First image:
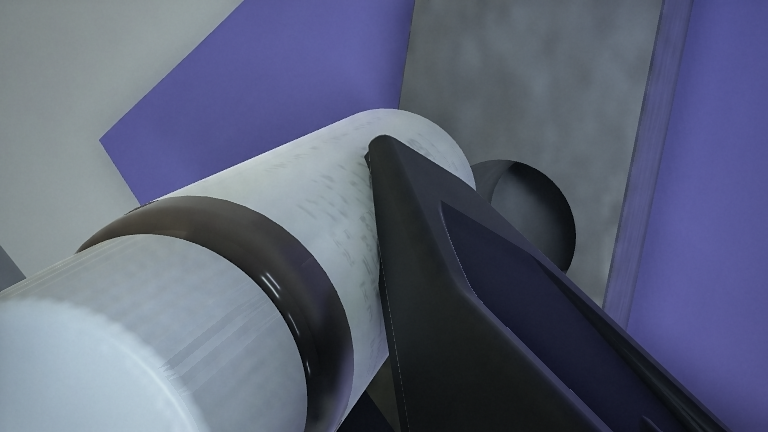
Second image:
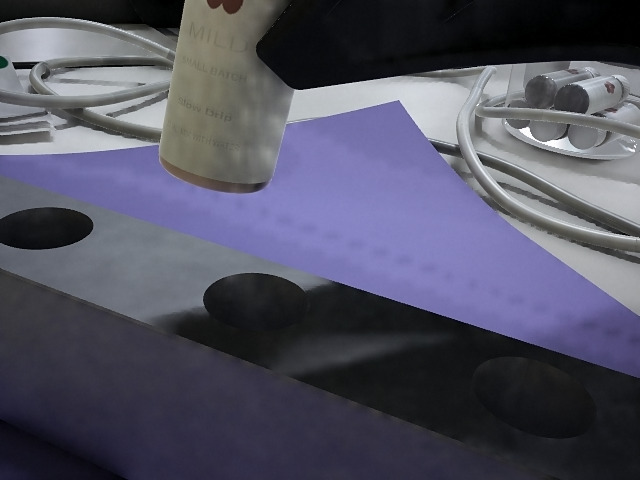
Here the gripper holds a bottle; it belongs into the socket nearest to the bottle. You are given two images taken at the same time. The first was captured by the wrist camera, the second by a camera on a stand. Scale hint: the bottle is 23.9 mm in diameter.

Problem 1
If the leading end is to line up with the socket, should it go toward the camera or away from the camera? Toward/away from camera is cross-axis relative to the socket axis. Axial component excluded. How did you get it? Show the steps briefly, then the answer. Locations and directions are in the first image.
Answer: The first image: leading end at (393, 193), socket at (500, 234)
The second image: leading end at (214, 174), socket at (256, 299)
Let g be the gap along the axis, d the offset away from the first image's camera, and s the offset downward in the first image
s ≈ -10.9 mm
In the first image it looks 10.8 mm out along the axis: 0.28 g + 0.95 d + 0.12 s = 10.8
In the second image it looks 25.4 mm out along the axis: 0.84 g - 0.54 d + 0.02 s = 25.4
Solving: g = 32.5 mm, d = 3.2 mm
Answer: toward
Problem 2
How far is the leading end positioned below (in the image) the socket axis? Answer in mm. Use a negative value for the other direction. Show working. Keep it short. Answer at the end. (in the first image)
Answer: Leading end at (393, 193), socket at (500, 234)
Gap along the axis ≈ 32.4 mm
Pushed straight in, it lands at (463, 178)
Its miss has a component of 64.6 px up in the image
Scale that way ≈ 5.95 px/mm
Offset = 64.6 / 5.95 = 10.9 mm
Answer: -10.9
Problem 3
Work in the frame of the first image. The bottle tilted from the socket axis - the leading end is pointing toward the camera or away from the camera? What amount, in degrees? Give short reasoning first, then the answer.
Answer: If it were straight, the bottle would be seen about 22° from end-on
It's seen about 19° from end-on
Its tail end leans 22 - 19 = 3° toward the camera, so its leading end points away from the camera
Answer: away, 3 degrees
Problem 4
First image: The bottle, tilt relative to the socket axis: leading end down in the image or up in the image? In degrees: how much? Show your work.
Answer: Leading end at (393, 193)
50 mm back along its center line: (245, 314)
If it were straight, that would be at (180, 239)
The difference has a component of 91.9 px down in the image
At about 11.68 px/mm, that's 91.9 / 11.68 = 7.9 mm
Its tail end leans asin(7.9 / 50) = 9° that way, so its leading end points up in the image
Answer: up, 9 degrees
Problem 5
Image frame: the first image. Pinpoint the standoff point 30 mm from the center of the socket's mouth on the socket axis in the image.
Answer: (443, 260)
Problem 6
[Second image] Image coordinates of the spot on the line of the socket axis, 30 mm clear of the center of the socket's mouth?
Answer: (265, 182)
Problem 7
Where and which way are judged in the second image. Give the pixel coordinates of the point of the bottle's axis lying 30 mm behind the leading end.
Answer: (245, 28)
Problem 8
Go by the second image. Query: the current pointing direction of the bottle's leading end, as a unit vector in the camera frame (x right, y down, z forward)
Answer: [-0.26, 0.89, 0.37]
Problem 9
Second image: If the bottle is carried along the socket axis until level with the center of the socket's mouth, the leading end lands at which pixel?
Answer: (209, 305)
